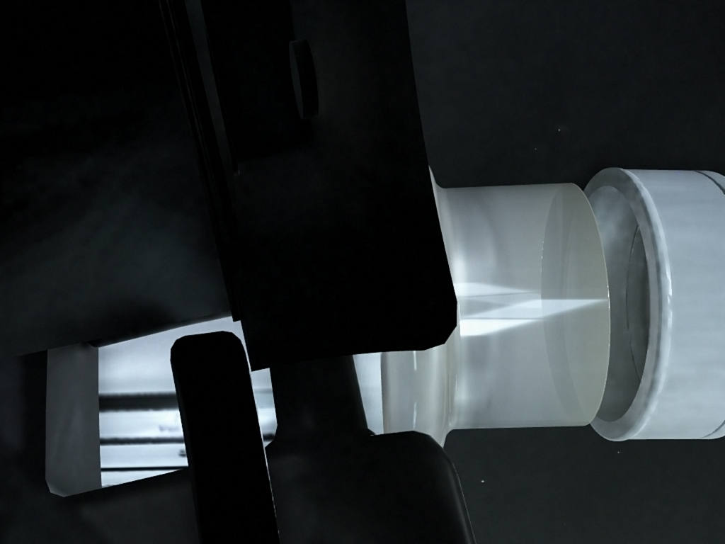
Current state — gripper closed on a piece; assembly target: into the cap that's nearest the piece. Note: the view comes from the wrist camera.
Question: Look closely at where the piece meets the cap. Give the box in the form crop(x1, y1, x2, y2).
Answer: crop(285, 104, 725, 544)
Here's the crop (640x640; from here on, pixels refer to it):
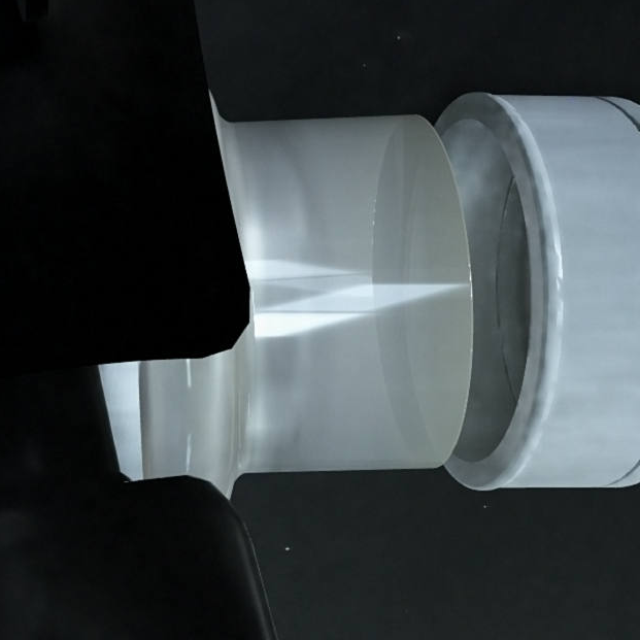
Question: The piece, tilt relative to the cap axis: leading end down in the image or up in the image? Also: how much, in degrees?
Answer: up, 2 deg
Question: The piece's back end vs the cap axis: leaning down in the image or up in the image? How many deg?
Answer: down, 2 deg
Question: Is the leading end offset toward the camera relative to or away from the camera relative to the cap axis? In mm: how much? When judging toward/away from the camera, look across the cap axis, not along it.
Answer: toward, 2.9 mm
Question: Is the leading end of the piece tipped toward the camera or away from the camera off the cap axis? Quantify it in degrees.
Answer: toward, 2 deg
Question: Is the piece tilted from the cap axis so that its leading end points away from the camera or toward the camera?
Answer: toward
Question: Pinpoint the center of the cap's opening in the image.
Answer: [460, 288]
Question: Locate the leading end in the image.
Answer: [414, 289]
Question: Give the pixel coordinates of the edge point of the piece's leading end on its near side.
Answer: [473, 290]
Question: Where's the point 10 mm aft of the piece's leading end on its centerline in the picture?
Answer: [314, 293]
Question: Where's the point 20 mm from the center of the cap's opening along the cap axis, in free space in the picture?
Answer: [265, 288]
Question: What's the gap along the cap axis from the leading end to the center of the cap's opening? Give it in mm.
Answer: 5.5 mm
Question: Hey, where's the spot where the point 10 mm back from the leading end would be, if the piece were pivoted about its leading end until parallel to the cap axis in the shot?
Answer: [314, 289]
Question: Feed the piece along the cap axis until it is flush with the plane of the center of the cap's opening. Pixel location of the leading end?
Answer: [470, 289]
